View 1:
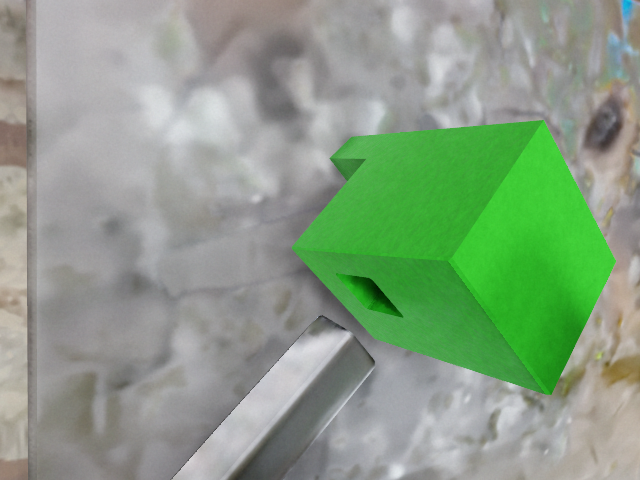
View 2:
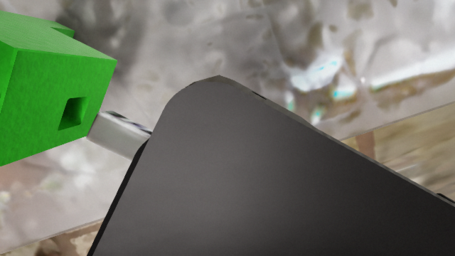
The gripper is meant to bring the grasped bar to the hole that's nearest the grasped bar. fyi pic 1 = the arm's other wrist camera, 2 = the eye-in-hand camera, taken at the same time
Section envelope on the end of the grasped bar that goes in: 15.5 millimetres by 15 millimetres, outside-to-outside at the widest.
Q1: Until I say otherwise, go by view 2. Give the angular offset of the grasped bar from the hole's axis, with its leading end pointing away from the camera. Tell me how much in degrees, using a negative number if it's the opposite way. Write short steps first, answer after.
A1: Leading end at x=98, y=123
10 mm back along its center line: x=117, y=132
If it were straight, that would be at x=116, y=132
The difference has a component of 0.9 px away from the camera
At about 0.75 px/mm, that's 0.9 / 0.75 = 1.2 mm
Its back end leans asin(1.2 / 10) = 7° that way, so its leading end points towards the camera
So: -7
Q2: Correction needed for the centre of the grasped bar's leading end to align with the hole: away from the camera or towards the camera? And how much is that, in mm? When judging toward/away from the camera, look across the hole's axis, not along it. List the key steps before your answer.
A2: View 2: leading end at x=98, y=123, hole at x=75, y=112
View 1: leading end at x=348, y=337, hole at x=368, y=294
Let g be the gap along the axis, d the offset away from view 2's camera, and s the offset downward in view 2
s ≈ -0.1 mm
In view 2 it looks 10.8 mm out along the axis: 0.88 g + 0.47 d = 10.8
In view 1 it looks 2.5 mm across the axis (right is positive): -0.85 d - 0.53 s = 2.5
Solving: g = 13.8 mm, d = -2.9 mm
So: 2.9 mm away
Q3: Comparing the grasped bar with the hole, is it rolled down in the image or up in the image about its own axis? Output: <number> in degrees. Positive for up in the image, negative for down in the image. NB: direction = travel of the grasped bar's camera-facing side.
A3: 8
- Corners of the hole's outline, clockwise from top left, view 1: x=334, y=272, x=371, y=278, x=405, y=318, x=366, y=308
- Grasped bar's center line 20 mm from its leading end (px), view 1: x=298, y=396
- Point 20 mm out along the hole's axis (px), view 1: x=327, y=351
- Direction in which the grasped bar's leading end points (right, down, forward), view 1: [0.67, -0.69, 0.27]
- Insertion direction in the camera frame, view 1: [0.59, -0.72, 0.35]
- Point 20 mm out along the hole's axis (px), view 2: x=111, y=130
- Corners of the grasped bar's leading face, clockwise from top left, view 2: x=97, y=110, x=110, y=108, x=98, y=134, x=84, y=139
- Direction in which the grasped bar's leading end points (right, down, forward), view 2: [-0.89, -0.45, -0.11]
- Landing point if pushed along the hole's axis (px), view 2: x=72, y=110
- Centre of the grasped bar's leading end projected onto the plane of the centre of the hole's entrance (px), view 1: x=376, y=298
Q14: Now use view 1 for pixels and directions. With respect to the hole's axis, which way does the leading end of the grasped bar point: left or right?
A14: Right
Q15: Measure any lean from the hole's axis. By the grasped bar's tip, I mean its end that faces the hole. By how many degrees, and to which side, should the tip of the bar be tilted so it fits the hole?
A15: 5° to the left
